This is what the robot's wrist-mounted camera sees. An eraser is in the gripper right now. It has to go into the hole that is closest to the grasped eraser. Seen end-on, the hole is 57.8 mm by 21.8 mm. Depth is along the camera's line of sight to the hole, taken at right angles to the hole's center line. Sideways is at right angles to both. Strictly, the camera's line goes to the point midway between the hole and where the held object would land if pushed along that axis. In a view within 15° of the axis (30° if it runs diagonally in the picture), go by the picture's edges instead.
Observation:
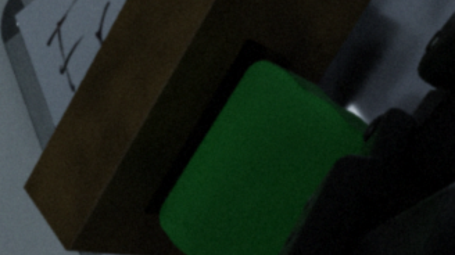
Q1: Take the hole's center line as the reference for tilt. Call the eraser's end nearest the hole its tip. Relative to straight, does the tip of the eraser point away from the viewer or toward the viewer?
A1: toward
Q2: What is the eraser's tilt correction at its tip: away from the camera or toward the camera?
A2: The tip needs 4° away from the camera.
